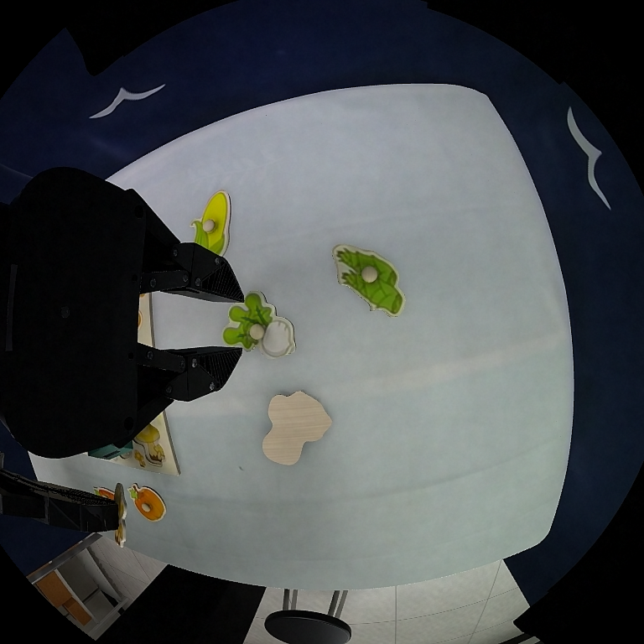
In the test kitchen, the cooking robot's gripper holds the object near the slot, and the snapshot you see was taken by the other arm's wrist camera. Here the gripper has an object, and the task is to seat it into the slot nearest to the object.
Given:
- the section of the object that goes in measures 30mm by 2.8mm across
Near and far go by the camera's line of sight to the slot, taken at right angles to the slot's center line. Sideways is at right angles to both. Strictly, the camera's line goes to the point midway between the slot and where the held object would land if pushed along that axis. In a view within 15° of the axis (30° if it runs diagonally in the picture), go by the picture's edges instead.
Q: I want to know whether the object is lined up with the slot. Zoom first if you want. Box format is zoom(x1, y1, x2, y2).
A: zoom(60, 430, 200, 570)
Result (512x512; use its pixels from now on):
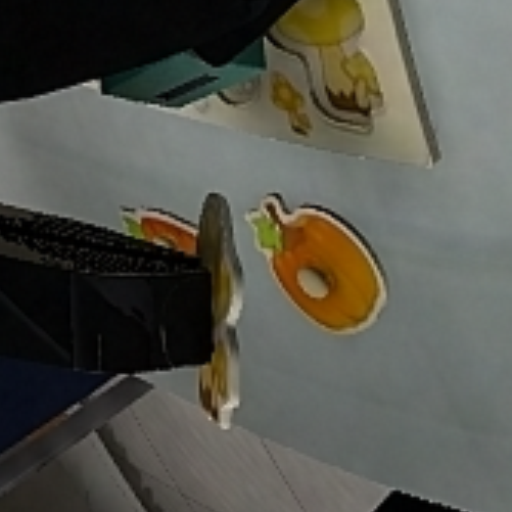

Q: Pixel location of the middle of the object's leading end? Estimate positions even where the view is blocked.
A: (212, 195)

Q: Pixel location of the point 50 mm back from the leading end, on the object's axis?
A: (219, 364)

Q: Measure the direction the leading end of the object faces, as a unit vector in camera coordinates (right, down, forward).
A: [-0.37, -0.58, 0.73]

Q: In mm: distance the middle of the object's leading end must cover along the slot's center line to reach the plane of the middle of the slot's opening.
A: 28.4 mm

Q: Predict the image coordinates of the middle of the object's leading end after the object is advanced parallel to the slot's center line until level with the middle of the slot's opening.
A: (201, 99)

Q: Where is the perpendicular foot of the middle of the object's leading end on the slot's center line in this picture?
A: (197, 188)

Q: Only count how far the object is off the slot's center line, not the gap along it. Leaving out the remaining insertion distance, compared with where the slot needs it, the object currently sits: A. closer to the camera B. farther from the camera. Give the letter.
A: B

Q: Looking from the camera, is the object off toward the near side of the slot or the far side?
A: Far side

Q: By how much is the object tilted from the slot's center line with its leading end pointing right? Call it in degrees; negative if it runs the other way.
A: 8

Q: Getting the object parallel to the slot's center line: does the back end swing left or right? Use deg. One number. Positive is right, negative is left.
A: 8

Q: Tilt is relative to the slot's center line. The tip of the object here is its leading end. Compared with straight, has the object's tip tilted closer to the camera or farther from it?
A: Farther from the camera.

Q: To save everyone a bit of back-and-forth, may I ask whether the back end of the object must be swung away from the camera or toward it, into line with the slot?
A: Away

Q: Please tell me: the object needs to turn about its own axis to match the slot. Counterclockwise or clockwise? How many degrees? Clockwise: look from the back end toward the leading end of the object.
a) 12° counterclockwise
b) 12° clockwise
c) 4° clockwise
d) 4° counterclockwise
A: b

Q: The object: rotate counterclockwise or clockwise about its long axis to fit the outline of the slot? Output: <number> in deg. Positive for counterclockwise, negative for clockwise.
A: -12
